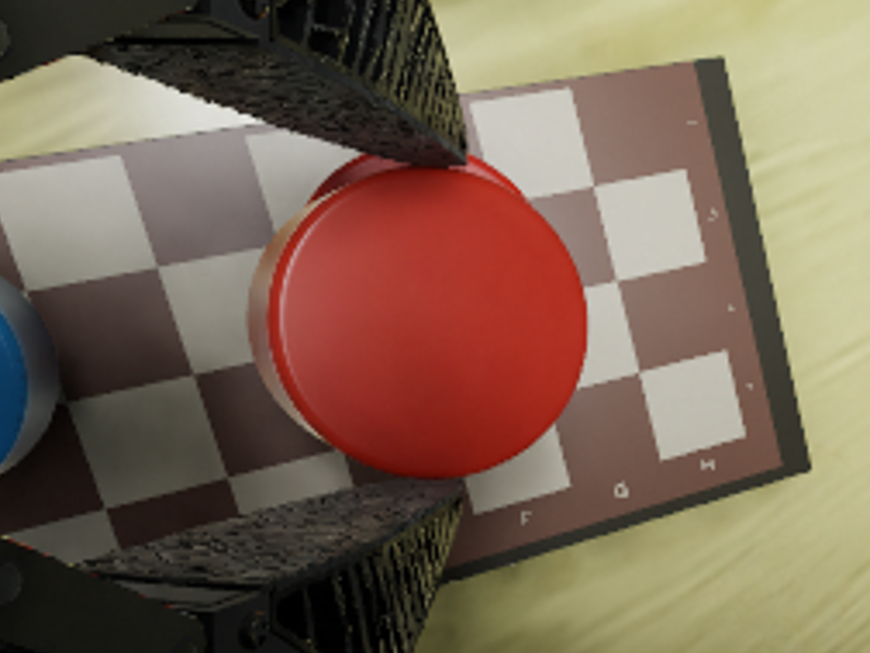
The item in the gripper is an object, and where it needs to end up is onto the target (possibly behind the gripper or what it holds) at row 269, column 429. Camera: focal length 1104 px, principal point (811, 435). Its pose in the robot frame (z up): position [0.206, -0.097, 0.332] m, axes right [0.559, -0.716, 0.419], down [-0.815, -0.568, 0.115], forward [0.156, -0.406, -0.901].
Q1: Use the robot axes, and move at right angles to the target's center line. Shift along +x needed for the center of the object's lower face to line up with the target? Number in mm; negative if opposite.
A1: 14
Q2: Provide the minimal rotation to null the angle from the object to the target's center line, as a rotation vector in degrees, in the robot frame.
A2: [-6, -5, 0]
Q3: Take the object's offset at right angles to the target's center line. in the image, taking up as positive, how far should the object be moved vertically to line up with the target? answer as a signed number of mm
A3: +11 mm
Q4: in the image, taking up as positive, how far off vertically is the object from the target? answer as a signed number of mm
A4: -11 mm
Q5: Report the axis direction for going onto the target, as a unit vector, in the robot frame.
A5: [0.00, 0.00, -1.00]
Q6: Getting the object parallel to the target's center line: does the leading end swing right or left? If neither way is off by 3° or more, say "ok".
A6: right
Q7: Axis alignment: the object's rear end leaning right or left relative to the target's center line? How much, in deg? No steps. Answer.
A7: right, 8°
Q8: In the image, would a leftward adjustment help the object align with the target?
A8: No
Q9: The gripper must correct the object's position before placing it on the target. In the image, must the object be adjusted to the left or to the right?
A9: To the right
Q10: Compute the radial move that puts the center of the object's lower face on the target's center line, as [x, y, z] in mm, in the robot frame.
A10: [13.9, -0.2, 0.0]
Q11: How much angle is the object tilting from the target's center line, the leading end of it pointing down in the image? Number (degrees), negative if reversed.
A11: 0
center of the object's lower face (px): (395, 322)
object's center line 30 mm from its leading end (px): (433, 324)
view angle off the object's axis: 12°
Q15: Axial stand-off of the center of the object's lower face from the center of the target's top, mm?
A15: Hard to tell when looking along the axis: roughly 11 to 38 mm. A look from the side would settle it.
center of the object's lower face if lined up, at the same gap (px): (438, 268)
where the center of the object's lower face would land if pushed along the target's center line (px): (389, 320)
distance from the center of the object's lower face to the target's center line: 14 mm
